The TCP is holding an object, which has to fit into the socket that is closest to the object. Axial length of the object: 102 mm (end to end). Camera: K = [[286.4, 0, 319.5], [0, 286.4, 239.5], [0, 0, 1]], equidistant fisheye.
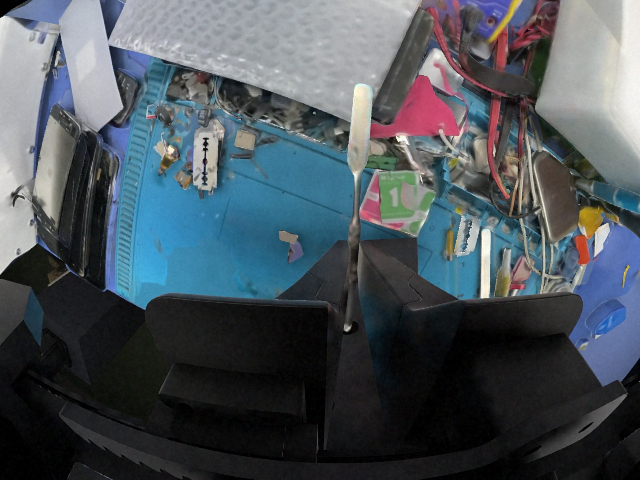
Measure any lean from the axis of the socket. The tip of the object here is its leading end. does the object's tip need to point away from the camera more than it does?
no
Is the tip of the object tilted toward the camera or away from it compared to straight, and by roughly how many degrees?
Away from the camera, 6°
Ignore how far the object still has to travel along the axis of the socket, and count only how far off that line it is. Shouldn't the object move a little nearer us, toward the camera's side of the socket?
No
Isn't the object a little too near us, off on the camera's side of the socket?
Yes
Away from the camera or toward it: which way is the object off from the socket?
toward
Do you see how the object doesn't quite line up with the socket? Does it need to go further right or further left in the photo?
It needs to go further right.
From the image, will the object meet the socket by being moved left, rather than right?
No
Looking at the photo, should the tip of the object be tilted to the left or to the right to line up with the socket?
To the right.
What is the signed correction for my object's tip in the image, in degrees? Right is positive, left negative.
11°
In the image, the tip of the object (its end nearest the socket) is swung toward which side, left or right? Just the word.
left
